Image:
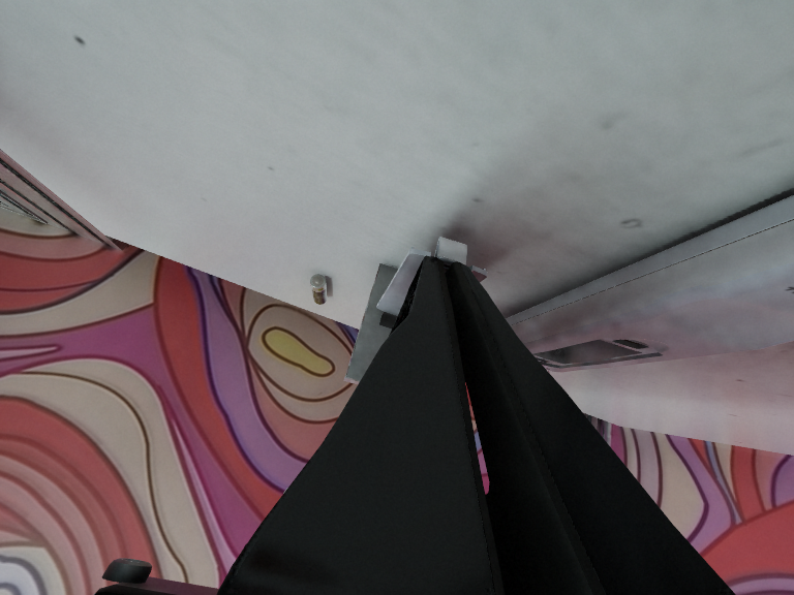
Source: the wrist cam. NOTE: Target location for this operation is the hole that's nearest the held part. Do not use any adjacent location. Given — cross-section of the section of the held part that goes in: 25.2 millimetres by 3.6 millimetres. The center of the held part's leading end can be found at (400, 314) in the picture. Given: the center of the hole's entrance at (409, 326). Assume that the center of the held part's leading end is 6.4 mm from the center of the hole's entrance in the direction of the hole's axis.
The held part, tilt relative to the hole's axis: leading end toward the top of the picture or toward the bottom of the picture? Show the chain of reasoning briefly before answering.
Leading end at (400, 314)
50 mm back along its center line: (437, 275)
If it were straight, that would be at (429, 279)
The difference has a component of 4.3 px toward the top of the picture
At about 2.84 px/mm, that's 4.3 / 2.84 = 1.5 mm
Its rear end leans asin(1.5 / 50) = 2° that way, so its leading end points toward the bottom of the picture
=> down
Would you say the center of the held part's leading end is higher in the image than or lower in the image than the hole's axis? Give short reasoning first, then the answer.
Leading end at (400, 314), hole at (409, 326)
Gap along the axis ≈ 6.4 mm
Pushed straight in, it lands at (398, 317)
Its miss has a component of 8.4 px toward the top of the picture
Scale that way ≈ 1.94 px/mm
Offset = 8.4 / 1.94 = 4.3 mm
=> higher
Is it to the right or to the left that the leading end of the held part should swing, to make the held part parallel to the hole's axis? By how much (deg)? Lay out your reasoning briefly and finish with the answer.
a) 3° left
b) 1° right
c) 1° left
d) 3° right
Leading end at (400, 314)
50 mm back along its center line: (437, 275)
If it were straight, that would be at (429, 279)
The difference has a component of 7.5 px to the right
At about 2.92 px/mm, that's 7.5 / 2.92 = 2.6 mm
Its rear end leans asin(2.6 / 50) = 3° that way, so its leading end points to the left
=> d
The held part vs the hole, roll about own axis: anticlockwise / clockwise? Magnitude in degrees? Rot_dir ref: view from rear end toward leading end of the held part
3° anticlockwise
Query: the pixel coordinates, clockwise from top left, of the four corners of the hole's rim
(383, 310), (438, 327), (435, 342), (378, 325)
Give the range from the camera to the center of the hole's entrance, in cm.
15.2 cm
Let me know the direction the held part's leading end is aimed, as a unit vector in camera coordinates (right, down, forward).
[-0.23, 0.31, 0.92]
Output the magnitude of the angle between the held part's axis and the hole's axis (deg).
3
